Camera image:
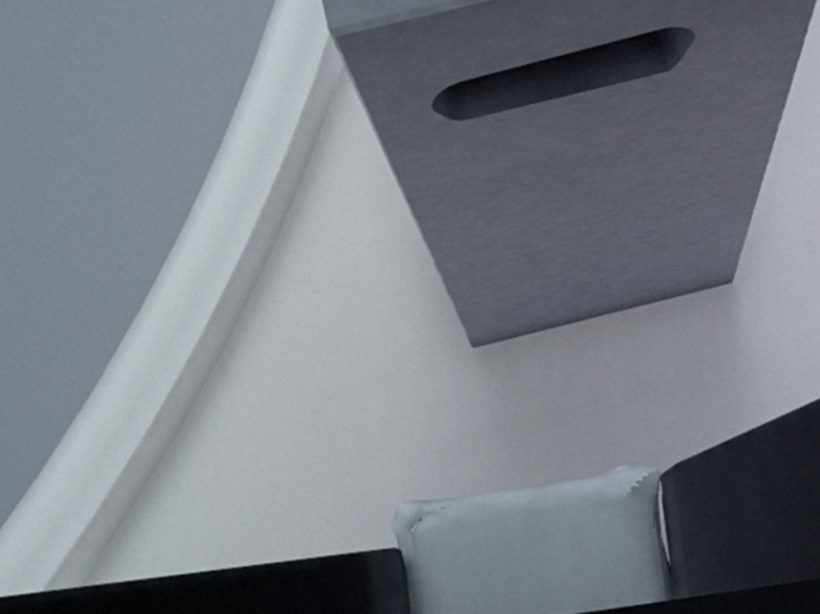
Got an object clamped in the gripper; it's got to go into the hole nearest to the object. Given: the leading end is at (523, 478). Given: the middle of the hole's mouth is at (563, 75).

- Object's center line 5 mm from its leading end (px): (531, 540)
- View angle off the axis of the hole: 64 degrees
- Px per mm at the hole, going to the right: 11.1
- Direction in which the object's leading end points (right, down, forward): [-0.14, -0.96, 0.23]
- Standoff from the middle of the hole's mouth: 33.7 mm
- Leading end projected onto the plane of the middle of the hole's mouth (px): (438, 118)
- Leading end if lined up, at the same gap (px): (663, 437)

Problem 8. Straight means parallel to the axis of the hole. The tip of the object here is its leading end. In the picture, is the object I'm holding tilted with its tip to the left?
No

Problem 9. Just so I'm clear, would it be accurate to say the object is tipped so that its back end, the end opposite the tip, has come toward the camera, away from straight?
No

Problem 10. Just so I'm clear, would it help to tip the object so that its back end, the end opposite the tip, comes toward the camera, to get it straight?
Yes

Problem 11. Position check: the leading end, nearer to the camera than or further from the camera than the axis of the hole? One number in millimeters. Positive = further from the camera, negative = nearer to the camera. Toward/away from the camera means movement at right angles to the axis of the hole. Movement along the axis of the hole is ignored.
2.4
